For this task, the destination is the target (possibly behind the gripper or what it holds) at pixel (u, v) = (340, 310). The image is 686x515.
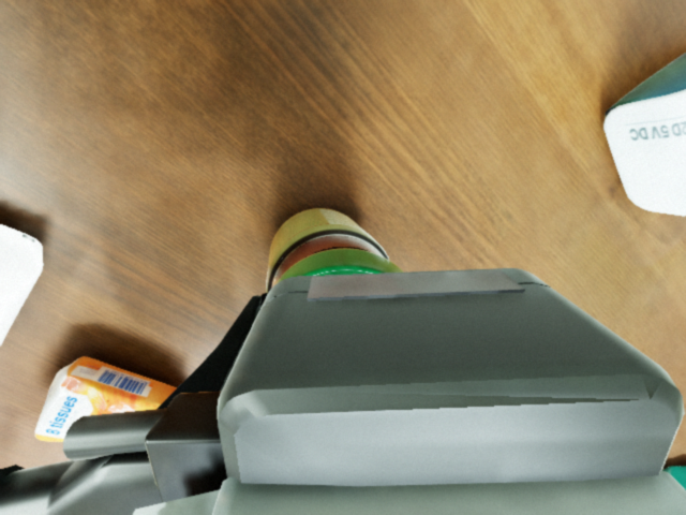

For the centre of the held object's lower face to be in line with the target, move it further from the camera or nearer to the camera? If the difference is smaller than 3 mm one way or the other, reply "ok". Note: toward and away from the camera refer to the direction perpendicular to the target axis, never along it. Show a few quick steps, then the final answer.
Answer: Leading end at (344, 323), target at (340, 310)
Gap along the axis ≈ 9.6 mm
Pushed straight on, it lands at (340, 312)
Its miss has a component of 2.3 px further from the camera
Scale that way ≈ 1.98 px/mm
Offset = 2.3 / 1.98 = 1.2 mm
So: ok

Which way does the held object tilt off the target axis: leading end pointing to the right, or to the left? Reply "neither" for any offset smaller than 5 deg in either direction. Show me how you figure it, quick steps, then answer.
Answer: Leading end at (344, 323)
10 mm back along its center line: (345, 336)
If it were straight, that would be at (349, 335)
The difference has a component of 4.2 px to the left
At about 2.56 px/mm, that's 4.2 / 2.56 = 1.6 mm
Its rear end leans asin(1.6 / 10) = 9° that way, so its leading end points to the right
So: Right
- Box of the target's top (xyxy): [273, 247, 403, 366]
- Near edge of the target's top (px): (317, 250)
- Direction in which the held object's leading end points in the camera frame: [-0.02, -0.34, 0.94]
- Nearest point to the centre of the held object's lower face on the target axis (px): (344, 320)
